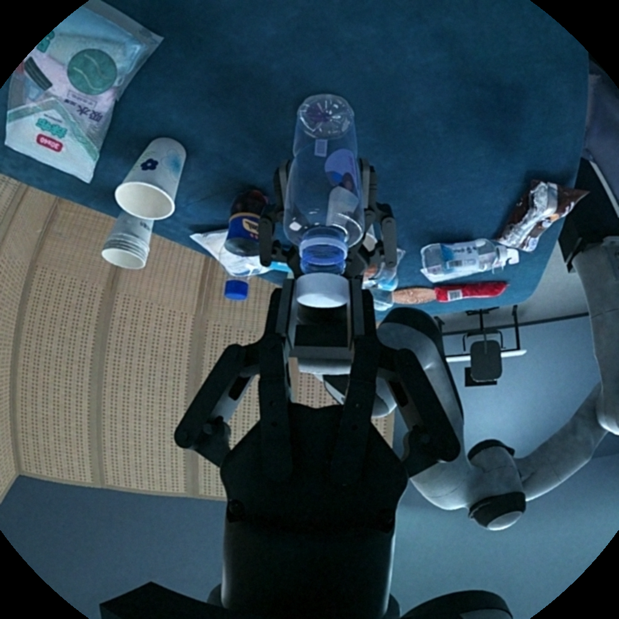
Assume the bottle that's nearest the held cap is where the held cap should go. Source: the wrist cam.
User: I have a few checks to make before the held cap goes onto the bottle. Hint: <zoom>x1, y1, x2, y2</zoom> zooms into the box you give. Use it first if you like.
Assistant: <zoom>290, 230, 390, 330</zoom>
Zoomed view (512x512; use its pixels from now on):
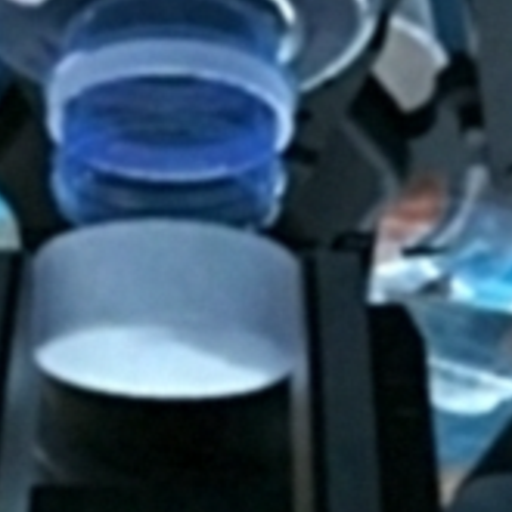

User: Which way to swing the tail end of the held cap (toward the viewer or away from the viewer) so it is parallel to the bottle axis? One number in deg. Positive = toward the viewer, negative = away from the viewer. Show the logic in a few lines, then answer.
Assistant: Leading end at (167, 268)
10 mm back along its center line: (164, 349)
If it were straight, that would be at (164, 348)
The difference has a component of 0.5 px away from the viewer
At about 2.57 px/mm, that's 0.5 / 2.57 = 0.2 mm
Its tail end leans asin(0.2 / 10) = 1° that way, so its leading end points toward the viewer
=> +1

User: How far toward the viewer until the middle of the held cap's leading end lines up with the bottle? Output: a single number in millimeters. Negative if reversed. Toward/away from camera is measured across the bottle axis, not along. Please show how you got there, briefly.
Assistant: Leading end at (167, 268), bottle at (167, 207)
Gap along the axis ≈ 10.6 mm
Pushed straight on, it lands at (169, 188)
Its miss has a component of 19.8 px toward the viewer
Scale that way ≈ 3.26 px/mm
Offset = 19.8 / 3.26 = 6.1 mm
=> -6.1
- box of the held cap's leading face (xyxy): [34, 219, 300, 310]
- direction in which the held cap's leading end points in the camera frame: [0.05, -0.97, 0.24]
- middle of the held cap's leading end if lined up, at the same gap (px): (164, 286)
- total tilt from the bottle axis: 1°
